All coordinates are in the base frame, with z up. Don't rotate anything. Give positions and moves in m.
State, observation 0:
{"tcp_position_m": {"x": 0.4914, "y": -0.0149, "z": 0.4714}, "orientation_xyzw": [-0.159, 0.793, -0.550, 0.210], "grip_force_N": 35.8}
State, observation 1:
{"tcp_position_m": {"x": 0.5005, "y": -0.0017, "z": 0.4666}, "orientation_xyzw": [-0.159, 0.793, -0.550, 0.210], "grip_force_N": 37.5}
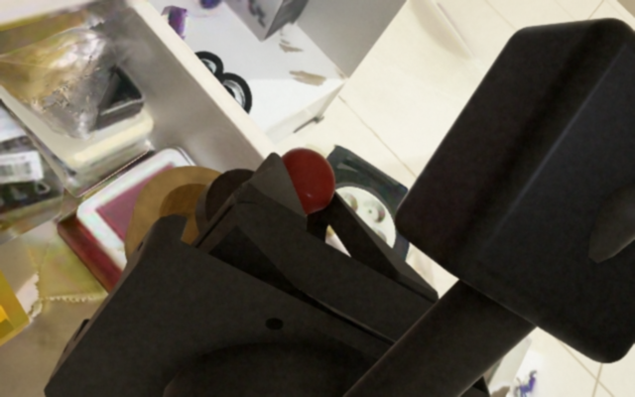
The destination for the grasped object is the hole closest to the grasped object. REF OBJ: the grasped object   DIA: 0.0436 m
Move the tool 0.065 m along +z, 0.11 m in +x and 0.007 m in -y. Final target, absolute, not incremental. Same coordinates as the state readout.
{"x": 0.6105, "y": -0.0087, "z": 0.5316}
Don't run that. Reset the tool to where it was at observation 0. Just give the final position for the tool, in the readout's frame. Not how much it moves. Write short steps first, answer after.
Now at {"x": 0.5005, "y": -0.0017, "z": 0.4666}
Move by {"x": -0.0091, "y": -0.0132, "z": 0.0048}
x: 0.5005 - 0.0091 = 0.4914
y: -0.0017 - 0.0132 = -0.0149
z: 0.4666 + 0.0048 = 0.4714
Answer: {"x": 0.4914, "y": -0.0149, "z": 0.4714}
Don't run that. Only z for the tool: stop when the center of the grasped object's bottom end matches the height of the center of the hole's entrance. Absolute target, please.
{"x": 0.5005, "y": -0.0017, "z": 0.4271}
